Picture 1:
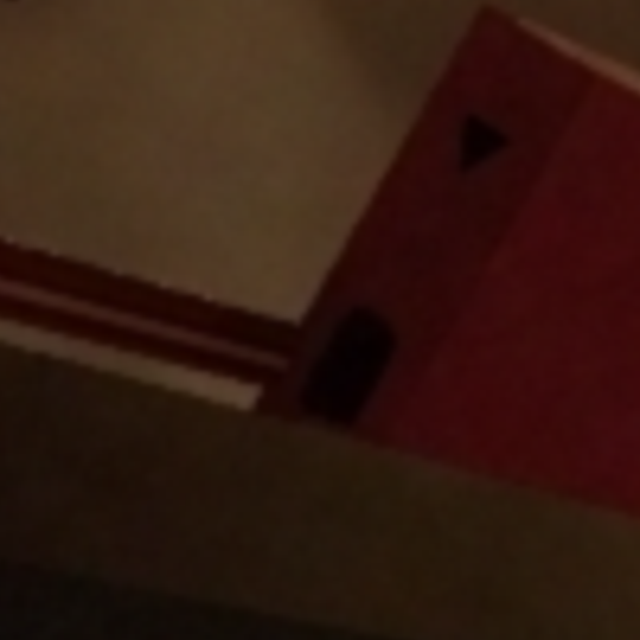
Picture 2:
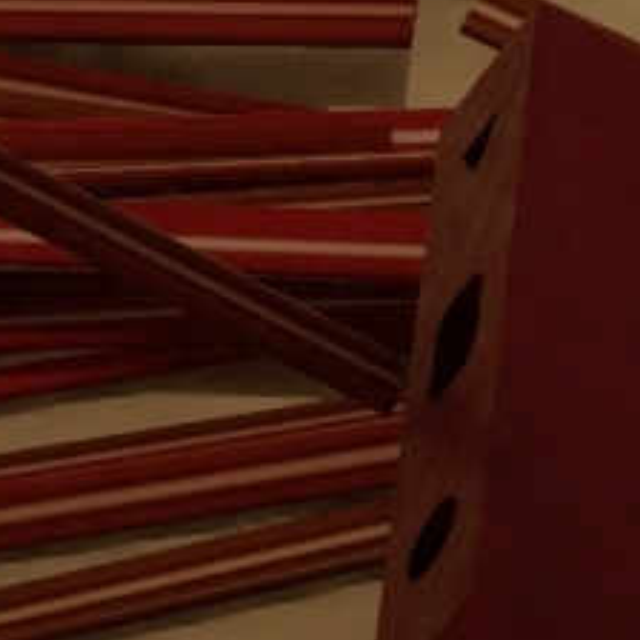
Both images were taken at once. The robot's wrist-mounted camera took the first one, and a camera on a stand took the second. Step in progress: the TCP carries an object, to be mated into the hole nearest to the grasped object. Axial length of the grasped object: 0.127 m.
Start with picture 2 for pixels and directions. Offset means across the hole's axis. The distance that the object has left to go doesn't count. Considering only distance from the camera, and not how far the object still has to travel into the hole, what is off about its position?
It is too far from the camera

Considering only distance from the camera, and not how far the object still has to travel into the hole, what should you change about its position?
Move it closer to the camera

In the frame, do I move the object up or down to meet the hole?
up
